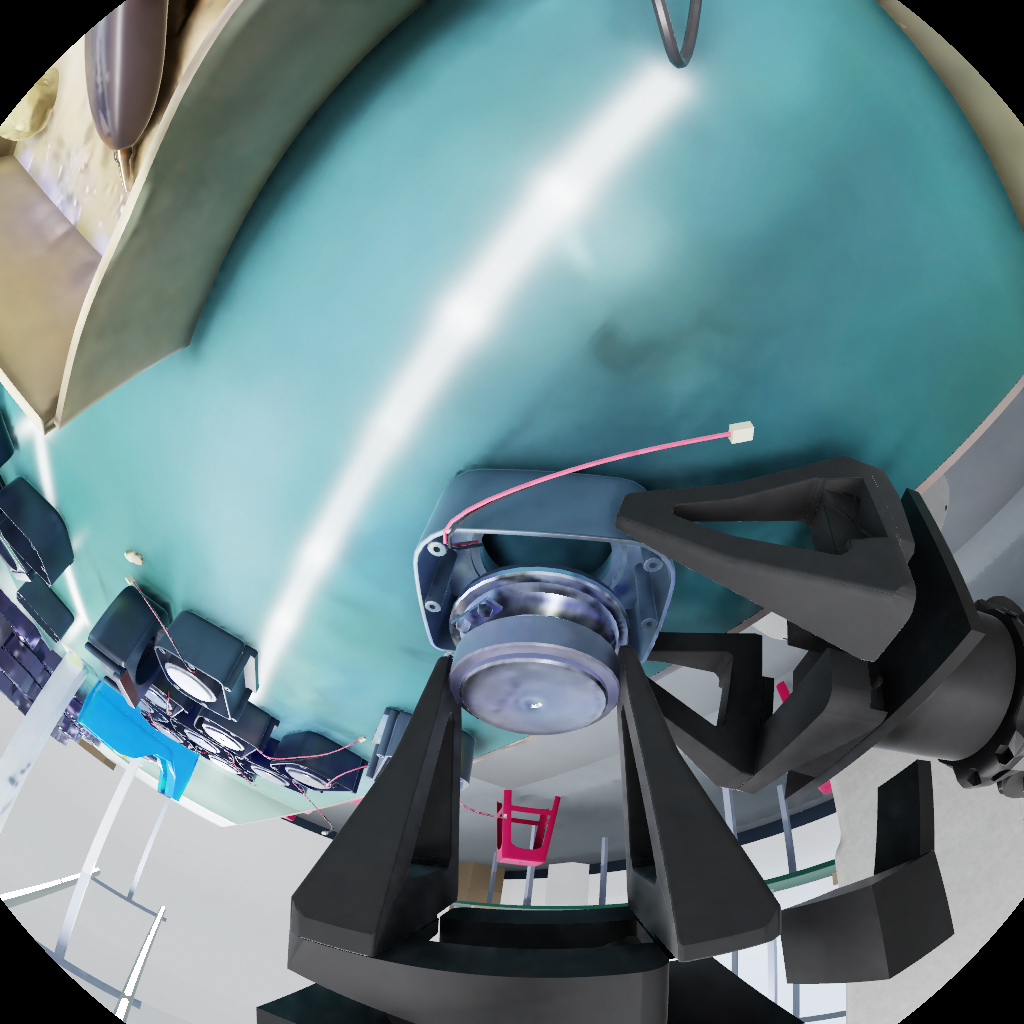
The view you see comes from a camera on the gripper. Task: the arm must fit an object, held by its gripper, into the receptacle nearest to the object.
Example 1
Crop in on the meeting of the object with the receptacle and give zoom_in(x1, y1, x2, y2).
zoom_in(280, 320, 830, 870)
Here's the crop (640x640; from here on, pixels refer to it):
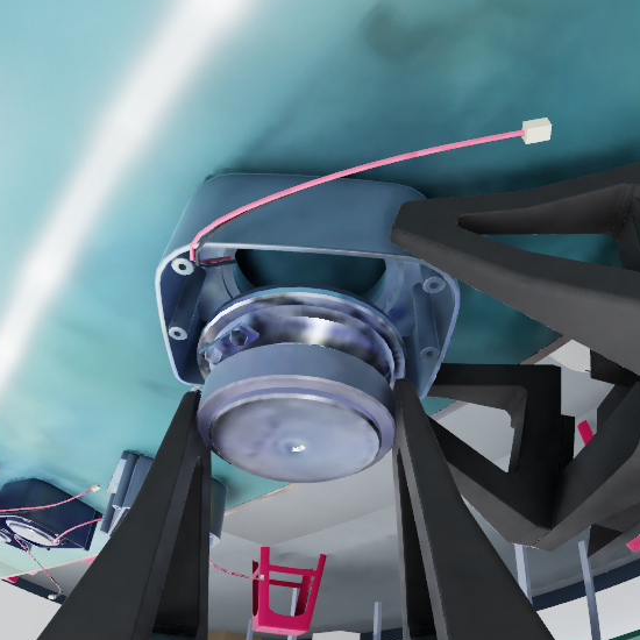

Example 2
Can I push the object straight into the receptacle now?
Yes. It's lined up and straight, so slide it straight in.
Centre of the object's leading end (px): (301, 359)
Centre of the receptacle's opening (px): (304, 334)
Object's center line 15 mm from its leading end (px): (297, 406)
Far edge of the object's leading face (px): (296, 415)
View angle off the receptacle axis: 49°
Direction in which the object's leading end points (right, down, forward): [0.11, -0.56, 0.82]

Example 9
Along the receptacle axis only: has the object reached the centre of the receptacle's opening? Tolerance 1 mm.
No
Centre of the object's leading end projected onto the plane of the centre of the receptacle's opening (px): (304, 333)
